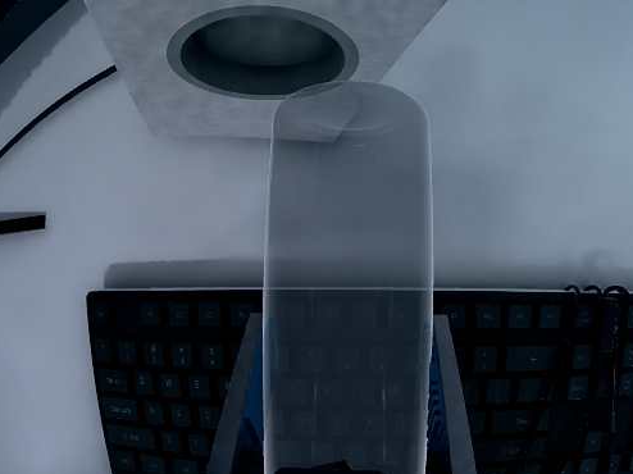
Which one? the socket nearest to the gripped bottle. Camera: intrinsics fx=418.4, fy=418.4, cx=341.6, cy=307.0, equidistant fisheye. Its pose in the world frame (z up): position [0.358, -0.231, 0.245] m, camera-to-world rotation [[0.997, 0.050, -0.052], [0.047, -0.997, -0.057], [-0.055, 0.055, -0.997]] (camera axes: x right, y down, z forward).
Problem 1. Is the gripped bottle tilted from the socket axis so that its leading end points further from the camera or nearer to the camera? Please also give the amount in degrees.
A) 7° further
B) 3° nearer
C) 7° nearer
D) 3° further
D

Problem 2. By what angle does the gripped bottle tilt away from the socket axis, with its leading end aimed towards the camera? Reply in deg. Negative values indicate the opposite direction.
-3

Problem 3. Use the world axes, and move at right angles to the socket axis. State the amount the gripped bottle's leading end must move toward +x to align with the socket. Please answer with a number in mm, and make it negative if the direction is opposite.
-34

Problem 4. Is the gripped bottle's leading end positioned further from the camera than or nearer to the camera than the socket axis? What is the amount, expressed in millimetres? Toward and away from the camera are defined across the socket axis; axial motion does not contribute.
12 mm further

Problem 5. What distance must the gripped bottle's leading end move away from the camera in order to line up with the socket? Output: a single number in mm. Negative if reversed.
-12

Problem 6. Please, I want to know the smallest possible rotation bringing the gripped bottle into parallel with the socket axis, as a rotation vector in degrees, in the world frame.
[3, 0, 0]

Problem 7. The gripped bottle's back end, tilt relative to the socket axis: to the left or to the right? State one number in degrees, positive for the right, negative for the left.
0

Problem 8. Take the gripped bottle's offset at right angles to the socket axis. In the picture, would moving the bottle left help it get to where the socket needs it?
Yes

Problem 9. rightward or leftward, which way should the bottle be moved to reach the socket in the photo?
leftward

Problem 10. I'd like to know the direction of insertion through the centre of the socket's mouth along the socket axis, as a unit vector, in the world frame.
[-0.03, 1.00, 0.00]

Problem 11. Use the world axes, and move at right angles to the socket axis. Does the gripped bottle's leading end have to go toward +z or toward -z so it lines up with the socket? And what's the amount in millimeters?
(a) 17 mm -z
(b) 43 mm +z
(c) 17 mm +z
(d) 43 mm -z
c

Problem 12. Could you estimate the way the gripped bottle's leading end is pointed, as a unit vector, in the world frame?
[-0.03, 1.00, -0.05]

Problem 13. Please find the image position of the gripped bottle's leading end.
(351, 113)

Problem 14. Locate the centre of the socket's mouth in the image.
(262, 61)

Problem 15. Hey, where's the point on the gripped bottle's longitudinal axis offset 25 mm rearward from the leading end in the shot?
(350, 170)

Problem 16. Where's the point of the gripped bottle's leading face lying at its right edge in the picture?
(420, 119)

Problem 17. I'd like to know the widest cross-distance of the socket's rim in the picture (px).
165

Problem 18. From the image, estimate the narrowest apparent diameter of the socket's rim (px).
80

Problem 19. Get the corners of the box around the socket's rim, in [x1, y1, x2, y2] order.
[179, 14, 345, 95]

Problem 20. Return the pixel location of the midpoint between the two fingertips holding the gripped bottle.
(348, 334)

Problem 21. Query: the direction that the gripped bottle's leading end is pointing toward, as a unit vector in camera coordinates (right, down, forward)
[0.02, -1.00, -0.01]

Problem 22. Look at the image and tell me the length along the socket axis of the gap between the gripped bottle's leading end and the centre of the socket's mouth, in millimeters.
16

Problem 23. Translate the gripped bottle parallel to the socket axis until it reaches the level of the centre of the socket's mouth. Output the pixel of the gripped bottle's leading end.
(351, 78)
